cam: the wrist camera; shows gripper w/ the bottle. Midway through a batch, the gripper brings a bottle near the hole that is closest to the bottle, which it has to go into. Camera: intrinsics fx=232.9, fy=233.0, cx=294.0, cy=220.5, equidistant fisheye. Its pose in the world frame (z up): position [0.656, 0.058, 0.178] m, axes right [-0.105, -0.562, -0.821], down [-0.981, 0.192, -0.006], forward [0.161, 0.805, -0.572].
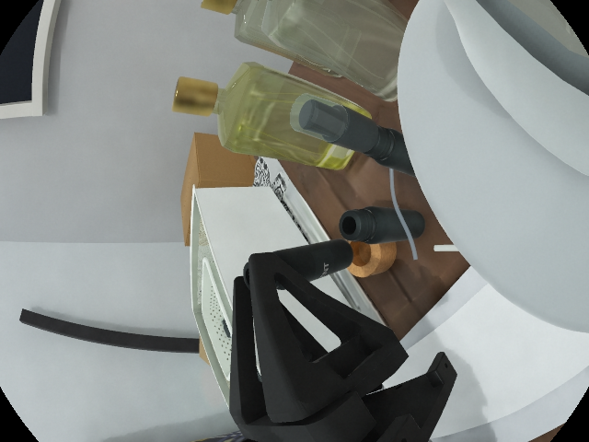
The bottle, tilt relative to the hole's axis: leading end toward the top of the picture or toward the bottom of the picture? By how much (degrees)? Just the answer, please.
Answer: Up, 5 deg
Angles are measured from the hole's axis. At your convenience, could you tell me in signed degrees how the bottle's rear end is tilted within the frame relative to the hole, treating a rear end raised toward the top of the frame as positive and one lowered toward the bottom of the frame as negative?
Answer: -5°
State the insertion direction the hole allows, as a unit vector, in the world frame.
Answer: [0.00, 0.00, -1.00]
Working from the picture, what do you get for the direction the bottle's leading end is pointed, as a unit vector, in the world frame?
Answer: [0.09, 0.12, -0.99]
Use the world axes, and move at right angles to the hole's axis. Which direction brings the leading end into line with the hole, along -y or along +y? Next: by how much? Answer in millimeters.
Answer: +y, 1.8 mm
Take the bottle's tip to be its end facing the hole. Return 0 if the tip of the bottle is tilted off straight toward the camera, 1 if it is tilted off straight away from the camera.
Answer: 1
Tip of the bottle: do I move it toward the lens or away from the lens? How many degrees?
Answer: Toward the lens, 7°
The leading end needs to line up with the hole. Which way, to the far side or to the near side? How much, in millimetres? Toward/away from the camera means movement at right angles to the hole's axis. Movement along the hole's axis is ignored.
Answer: Far side, 1.8 mm
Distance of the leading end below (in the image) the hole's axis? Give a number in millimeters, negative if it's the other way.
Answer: -0.6
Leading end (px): (341, 253)
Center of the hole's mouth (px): (359, 251)
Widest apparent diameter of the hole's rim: 30 px
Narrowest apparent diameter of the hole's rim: 23 px
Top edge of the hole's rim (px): (357, 237)
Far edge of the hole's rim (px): (348, 253)
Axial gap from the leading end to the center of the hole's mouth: 23.4 mm
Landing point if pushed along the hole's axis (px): (360, 251)
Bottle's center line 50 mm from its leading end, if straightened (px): (286, 259)
